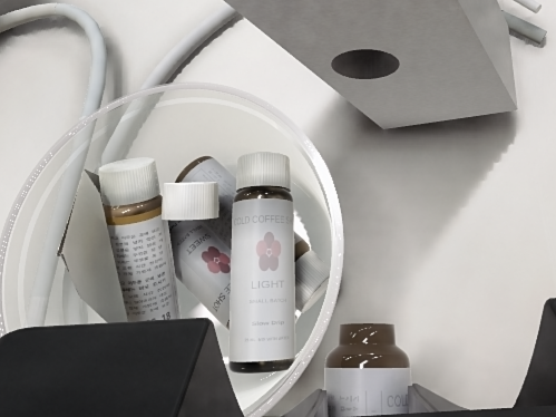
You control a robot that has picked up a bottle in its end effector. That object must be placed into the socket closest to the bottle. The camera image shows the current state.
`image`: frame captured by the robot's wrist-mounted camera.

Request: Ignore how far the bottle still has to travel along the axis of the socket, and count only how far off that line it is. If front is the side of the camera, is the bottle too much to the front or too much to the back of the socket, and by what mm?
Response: Too much to the front, 10.0 mm.
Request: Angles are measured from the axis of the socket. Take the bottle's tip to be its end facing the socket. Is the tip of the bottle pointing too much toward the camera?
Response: No
